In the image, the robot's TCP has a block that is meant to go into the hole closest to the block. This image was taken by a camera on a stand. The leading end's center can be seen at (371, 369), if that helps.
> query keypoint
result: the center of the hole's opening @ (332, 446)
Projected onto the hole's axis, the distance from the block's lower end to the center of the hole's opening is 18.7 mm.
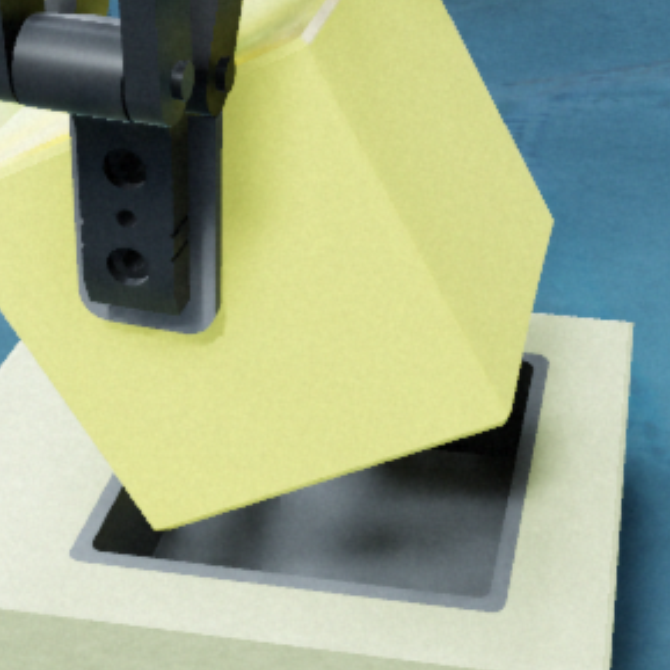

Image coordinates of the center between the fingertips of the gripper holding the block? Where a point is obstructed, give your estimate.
(223, 208)
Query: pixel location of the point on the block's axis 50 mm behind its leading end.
(240, 143)
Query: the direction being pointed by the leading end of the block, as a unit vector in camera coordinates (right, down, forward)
[0.43, 0.82, 0.37]
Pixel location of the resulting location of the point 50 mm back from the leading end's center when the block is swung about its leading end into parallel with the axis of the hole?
(369, 127)
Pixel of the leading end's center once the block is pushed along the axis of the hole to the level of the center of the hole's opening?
(371, 449)
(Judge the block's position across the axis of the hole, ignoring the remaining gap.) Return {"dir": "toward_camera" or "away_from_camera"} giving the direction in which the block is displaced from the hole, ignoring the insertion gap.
{"dir": "toward_camera"}
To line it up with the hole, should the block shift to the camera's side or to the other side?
the other side
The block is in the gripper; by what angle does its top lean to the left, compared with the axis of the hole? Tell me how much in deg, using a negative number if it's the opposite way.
+27
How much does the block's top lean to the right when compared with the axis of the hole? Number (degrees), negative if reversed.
-27
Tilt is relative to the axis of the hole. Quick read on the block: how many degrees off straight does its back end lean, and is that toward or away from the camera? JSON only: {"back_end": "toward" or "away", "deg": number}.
{"back_end": "away", "deg": 8}
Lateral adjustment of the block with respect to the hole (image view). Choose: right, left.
Left
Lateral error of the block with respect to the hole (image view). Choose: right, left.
Right
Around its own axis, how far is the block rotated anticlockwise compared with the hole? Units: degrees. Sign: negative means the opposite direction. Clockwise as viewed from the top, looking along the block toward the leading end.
0
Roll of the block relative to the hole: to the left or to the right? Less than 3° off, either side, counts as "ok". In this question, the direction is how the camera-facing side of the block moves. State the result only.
ok
